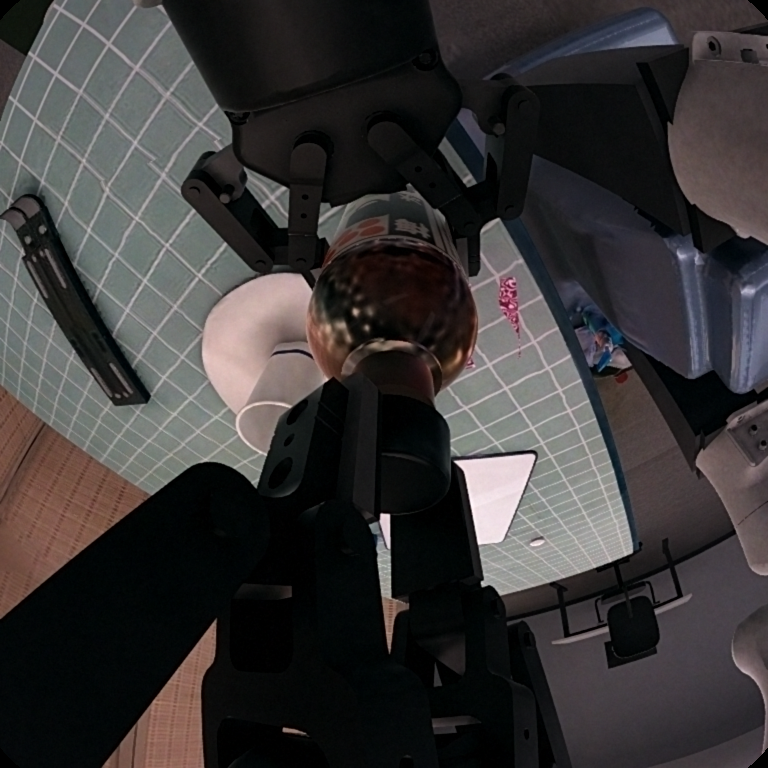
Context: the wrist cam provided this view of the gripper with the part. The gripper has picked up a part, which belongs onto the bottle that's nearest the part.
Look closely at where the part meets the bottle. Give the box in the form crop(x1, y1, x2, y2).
crop(280, 330, 460, 510)
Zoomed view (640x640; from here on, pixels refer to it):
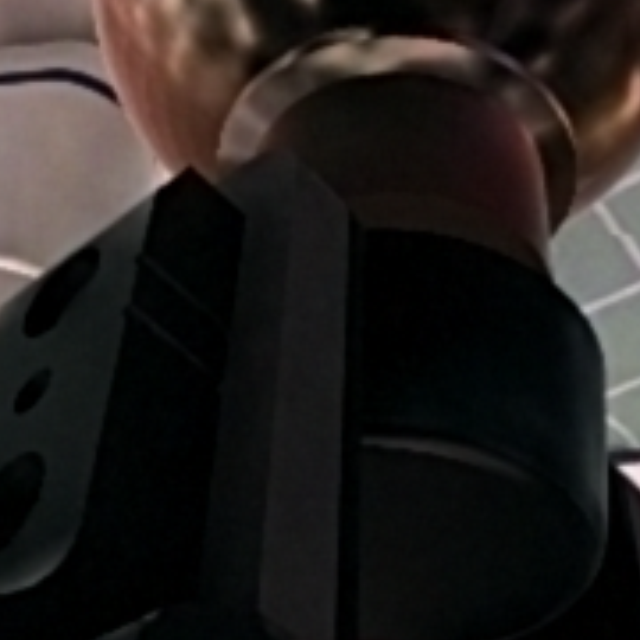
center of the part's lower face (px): [399, 374]
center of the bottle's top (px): [395, 310]
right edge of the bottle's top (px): [556, 310]
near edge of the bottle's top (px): [395, 191]
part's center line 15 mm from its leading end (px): [381, 543]
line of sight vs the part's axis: 50.1°
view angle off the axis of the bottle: 48.4°
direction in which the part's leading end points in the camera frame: [0.10, -0.67, 0.74]
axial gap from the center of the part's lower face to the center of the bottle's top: 6 mm
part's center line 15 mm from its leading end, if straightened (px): [398, 546]
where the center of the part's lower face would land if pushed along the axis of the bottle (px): [399, 311]
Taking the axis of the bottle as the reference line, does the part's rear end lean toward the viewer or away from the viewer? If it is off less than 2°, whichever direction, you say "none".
none
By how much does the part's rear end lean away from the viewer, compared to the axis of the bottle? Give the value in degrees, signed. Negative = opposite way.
-1.2
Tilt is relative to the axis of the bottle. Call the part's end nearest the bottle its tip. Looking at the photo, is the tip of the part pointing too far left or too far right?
It's pointing too far right.
